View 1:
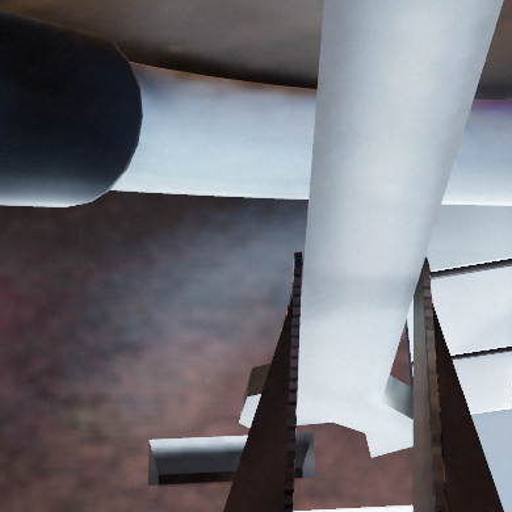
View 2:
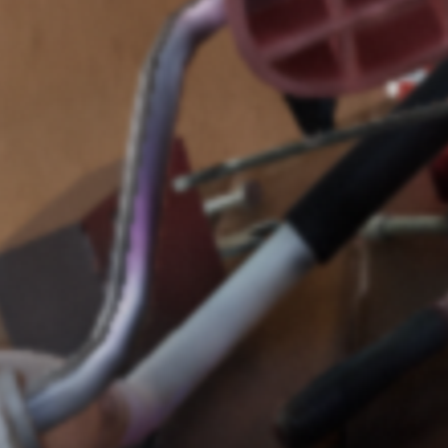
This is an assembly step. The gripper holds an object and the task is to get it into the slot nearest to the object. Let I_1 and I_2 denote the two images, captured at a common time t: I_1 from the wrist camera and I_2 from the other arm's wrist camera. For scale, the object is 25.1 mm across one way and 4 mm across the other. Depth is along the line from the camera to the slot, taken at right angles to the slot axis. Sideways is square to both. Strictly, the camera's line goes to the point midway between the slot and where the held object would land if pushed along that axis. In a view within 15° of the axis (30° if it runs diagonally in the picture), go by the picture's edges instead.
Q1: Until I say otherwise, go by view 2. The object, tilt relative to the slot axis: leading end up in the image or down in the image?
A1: Up
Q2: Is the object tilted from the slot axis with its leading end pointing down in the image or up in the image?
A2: Up
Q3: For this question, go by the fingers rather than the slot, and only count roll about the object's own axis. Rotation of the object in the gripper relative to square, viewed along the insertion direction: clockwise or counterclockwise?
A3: Clockwise
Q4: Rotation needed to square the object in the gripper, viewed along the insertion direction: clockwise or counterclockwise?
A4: Counterclockwise
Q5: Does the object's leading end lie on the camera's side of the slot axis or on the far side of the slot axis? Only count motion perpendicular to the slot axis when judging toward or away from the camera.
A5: Camera's side
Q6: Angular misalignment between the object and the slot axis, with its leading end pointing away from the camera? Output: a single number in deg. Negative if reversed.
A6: -2
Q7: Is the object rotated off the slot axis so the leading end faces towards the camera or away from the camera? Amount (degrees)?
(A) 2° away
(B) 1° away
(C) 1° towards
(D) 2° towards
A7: D
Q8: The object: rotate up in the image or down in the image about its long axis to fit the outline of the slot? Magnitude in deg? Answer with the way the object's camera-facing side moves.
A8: Down, 11°
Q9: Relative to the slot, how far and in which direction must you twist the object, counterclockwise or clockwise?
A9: Twist it 11° counterclockwise.
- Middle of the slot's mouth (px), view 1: [232, 458]
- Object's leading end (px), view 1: [327, 438]
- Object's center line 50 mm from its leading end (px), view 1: [358, 297]
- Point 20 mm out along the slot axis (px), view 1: [233, 430]
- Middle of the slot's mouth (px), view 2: [131, 208]
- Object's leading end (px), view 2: [182, 182]
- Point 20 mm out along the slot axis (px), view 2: [174, 191]
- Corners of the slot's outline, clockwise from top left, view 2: [110, 213], [145, 183], [151, 203], [117, 234]
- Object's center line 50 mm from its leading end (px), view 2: [301, 147]
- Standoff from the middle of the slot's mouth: 33 mm
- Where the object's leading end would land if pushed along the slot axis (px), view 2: [110, 210]
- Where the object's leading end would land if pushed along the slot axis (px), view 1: [310, 483]
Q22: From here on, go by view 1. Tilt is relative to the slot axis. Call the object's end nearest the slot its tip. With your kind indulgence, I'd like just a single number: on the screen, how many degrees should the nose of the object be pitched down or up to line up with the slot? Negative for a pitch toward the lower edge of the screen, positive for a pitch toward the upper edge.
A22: +3°
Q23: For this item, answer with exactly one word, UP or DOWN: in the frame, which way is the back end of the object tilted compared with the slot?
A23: UP
